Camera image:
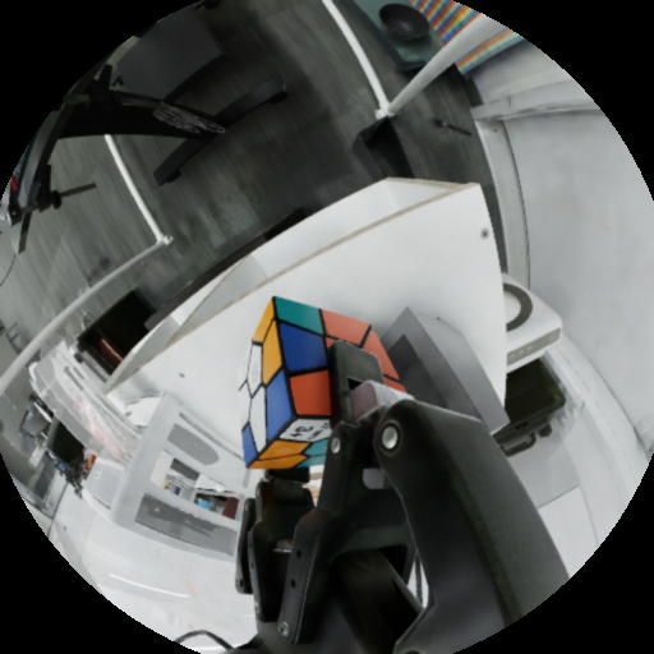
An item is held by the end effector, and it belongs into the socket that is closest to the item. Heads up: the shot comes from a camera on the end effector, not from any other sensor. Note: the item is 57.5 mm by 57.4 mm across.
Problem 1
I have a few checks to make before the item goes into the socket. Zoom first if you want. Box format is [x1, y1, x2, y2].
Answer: [200, 210, 520, 530]
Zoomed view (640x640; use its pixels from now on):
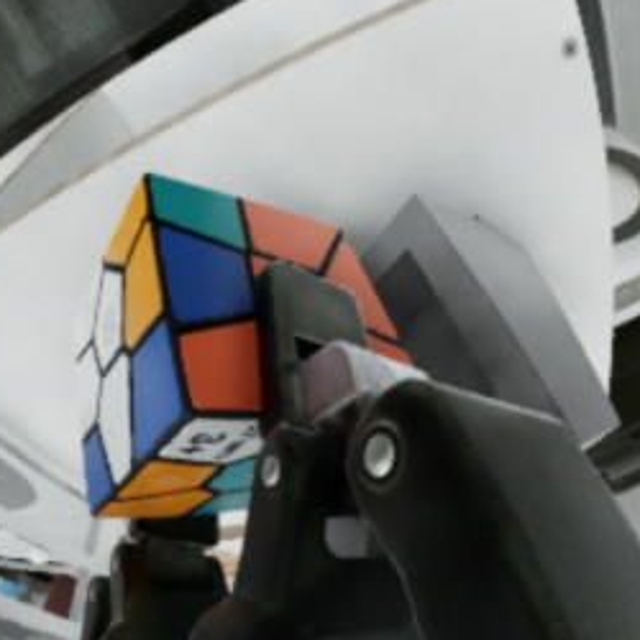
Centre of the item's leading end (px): (317, 371)
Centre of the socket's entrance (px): (384, 392)
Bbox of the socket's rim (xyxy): [295, 247, 515, 524]
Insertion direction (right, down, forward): [0.83, 0.20, 0.52]
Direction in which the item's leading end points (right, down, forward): [0.83, 0.21, 0.52]
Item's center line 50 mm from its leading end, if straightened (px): (141, 358)
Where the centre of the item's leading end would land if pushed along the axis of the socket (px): (376, 372)
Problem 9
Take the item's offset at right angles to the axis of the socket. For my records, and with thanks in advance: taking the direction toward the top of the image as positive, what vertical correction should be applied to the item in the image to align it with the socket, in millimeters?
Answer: -6.2 mm
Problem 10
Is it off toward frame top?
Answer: Yes
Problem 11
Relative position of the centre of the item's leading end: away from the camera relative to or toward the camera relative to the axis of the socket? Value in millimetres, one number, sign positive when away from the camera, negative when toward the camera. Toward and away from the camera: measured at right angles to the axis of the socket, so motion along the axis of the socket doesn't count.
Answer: 3.3
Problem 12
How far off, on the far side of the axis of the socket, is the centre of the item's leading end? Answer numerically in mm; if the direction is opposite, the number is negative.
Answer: 3.3
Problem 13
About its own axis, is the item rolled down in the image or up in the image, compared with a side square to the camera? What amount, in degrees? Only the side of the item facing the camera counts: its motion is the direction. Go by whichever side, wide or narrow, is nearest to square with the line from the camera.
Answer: Up, 34 deg
